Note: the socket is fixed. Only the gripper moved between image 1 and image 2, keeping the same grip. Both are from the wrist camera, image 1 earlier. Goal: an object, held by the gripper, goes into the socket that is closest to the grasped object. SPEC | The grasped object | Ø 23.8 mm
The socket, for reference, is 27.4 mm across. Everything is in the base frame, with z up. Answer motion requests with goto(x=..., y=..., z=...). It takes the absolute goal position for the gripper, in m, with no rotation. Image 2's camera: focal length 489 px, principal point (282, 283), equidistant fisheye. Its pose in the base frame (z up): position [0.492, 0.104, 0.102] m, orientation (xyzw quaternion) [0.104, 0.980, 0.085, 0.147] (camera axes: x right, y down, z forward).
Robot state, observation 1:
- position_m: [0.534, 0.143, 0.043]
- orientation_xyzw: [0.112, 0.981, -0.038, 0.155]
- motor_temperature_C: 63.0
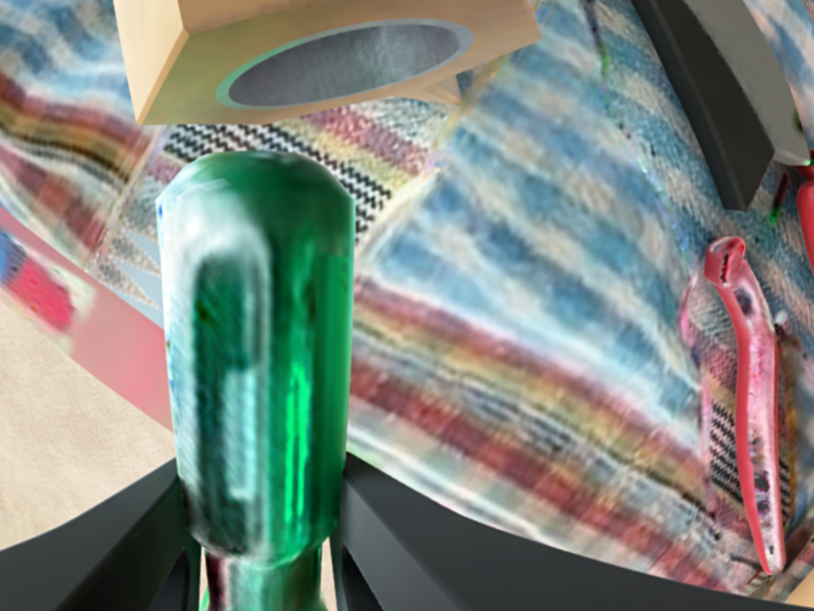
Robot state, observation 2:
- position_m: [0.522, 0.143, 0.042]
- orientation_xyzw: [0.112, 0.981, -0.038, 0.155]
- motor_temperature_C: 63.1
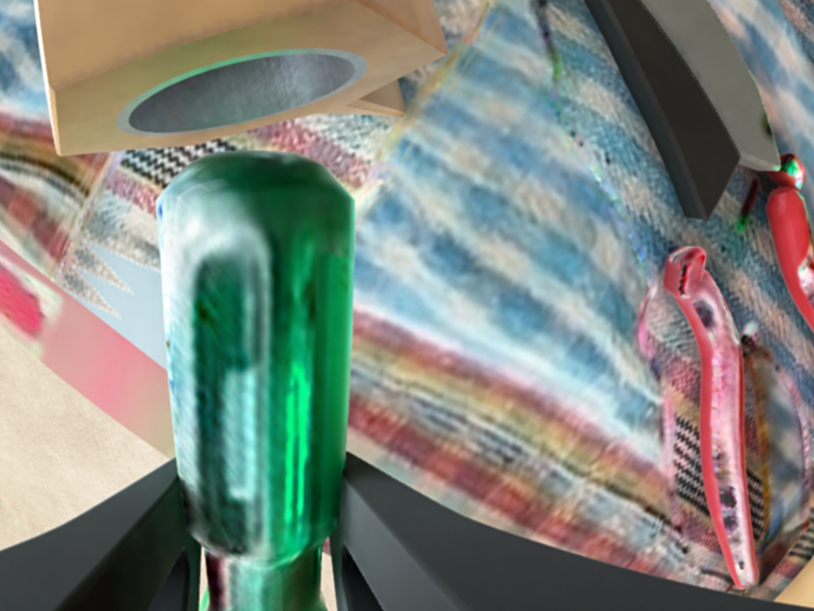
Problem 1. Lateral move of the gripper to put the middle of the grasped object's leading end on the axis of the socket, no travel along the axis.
goto(x=0.521, y=0.143, z=0.043)
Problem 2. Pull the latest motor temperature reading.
63.1 C
